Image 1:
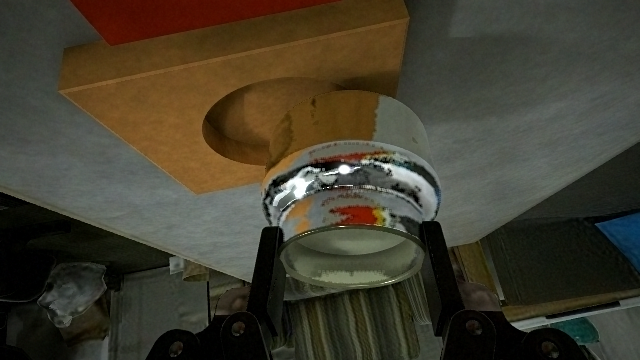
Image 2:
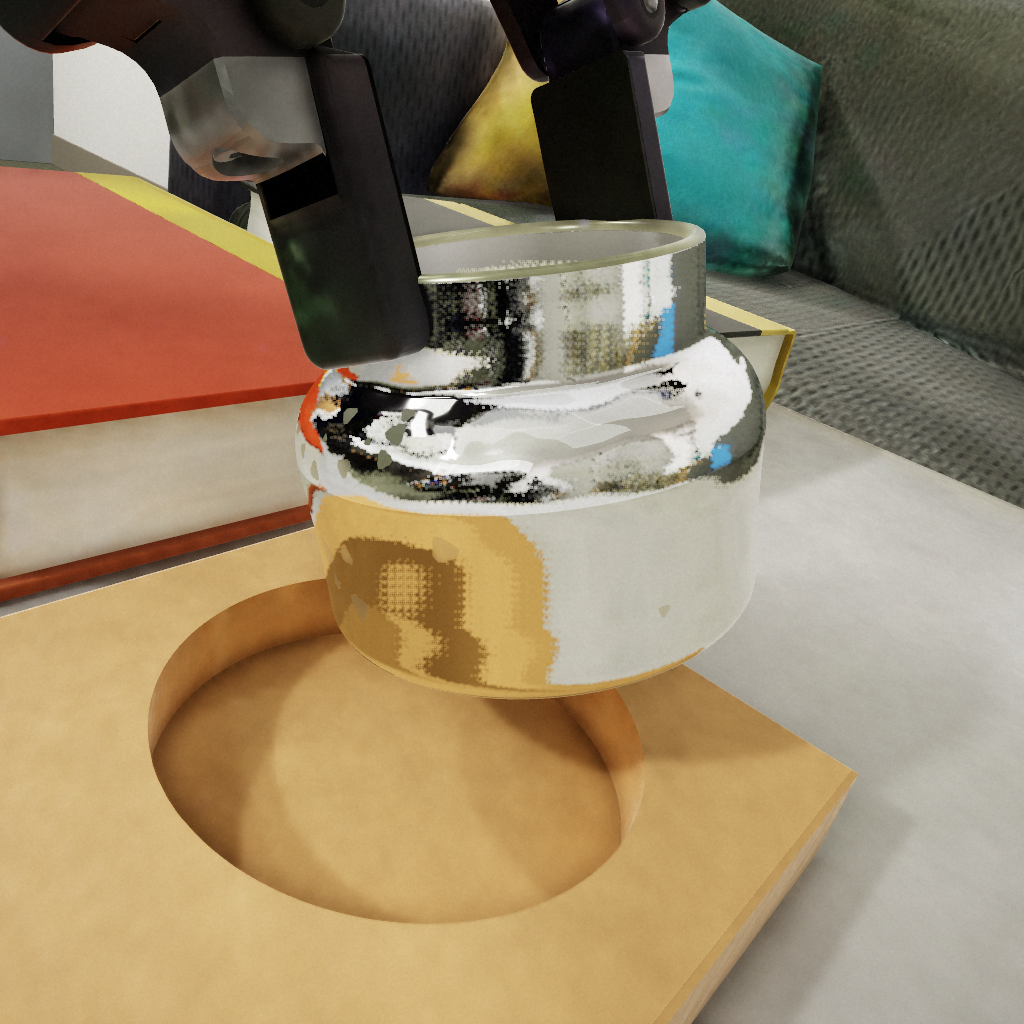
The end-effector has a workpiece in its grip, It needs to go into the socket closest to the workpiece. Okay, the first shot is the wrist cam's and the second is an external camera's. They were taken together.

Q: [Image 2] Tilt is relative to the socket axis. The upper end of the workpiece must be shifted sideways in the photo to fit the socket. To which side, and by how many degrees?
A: Right, 18°
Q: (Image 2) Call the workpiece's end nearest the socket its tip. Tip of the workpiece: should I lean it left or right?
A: Left.
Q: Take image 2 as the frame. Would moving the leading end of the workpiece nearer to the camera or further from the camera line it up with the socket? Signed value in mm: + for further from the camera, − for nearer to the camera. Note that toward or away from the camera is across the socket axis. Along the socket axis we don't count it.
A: -24.0
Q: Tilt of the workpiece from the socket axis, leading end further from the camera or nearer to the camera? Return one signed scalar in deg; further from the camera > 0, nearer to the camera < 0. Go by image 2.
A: -1
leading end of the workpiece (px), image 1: [347, 147]
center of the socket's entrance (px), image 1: [285, 130]
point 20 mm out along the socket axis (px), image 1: [290, 163]
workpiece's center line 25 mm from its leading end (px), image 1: [348, 187]
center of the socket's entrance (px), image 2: [409, 709]
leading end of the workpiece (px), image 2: [541, 583]
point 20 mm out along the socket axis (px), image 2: [429, 614]
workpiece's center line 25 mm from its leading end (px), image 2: [531, 460]
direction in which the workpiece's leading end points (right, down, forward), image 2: [0.09, 0.91, 0.40]
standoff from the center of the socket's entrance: 16.8 mm
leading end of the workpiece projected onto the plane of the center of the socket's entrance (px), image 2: [522, 654]
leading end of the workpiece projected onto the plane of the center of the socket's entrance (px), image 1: [341, 120]
